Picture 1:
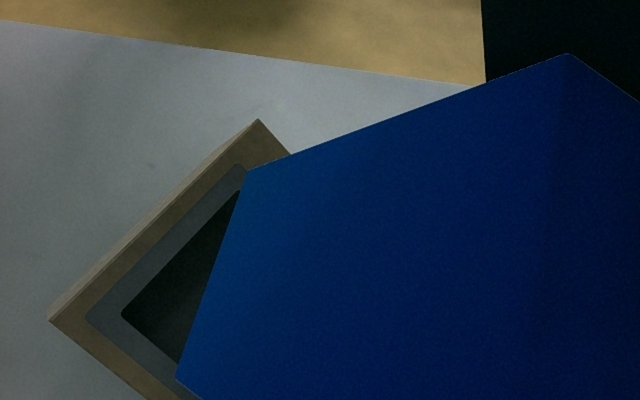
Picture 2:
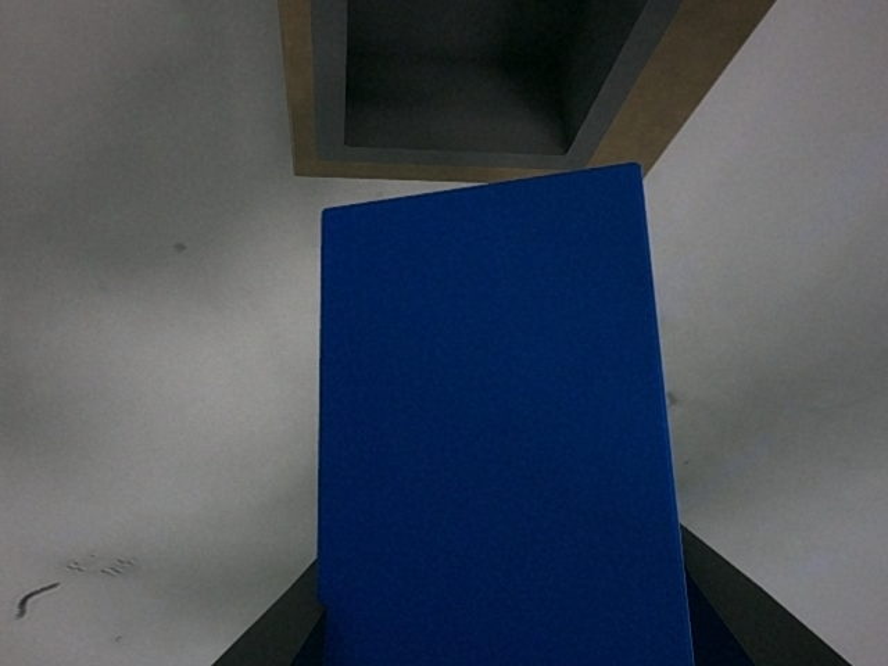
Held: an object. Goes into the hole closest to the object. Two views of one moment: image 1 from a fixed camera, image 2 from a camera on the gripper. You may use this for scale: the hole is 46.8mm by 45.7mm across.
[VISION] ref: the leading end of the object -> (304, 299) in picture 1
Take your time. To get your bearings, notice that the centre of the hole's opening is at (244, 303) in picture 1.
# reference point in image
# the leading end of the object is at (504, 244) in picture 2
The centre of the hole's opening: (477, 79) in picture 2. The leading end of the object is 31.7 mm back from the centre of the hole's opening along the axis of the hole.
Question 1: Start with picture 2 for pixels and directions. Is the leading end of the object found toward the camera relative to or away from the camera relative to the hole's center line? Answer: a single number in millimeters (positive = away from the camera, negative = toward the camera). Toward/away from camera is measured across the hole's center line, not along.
0.5

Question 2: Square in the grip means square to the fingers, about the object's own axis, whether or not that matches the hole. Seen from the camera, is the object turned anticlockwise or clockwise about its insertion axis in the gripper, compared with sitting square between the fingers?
Anticlockwise

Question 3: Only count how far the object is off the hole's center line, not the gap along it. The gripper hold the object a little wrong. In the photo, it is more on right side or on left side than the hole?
Right side

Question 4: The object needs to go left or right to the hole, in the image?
Left

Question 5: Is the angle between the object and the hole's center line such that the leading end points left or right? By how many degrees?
right, 1°

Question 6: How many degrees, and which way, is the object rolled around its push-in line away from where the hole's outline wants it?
23° counterclockwise.

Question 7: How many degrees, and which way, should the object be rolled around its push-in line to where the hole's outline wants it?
23° clockwise.

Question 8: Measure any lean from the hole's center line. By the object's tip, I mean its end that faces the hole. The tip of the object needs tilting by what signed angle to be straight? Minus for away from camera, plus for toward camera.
-3°

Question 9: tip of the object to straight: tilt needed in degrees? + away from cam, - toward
+3°
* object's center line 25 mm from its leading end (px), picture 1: (376, 309)
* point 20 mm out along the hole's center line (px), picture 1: (274, 306)
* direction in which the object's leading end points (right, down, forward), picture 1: [-0.55, 0.10, 0.83]
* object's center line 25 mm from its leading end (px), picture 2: (512, 395)
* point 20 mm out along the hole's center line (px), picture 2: (483, 180)
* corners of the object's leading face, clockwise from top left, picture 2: (318, 207), (640, 159), (649, 272), (415, 299)
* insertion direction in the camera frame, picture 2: [-0.04, -0.95, 0.32]
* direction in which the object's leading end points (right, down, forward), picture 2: [-0.03, -0.96, 0.26]
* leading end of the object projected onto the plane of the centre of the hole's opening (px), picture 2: (493, 79)
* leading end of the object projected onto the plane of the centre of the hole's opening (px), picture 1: (250, 294)

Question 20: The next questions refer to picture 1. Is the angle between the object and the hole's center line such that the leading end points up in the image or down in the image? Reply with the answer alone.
up
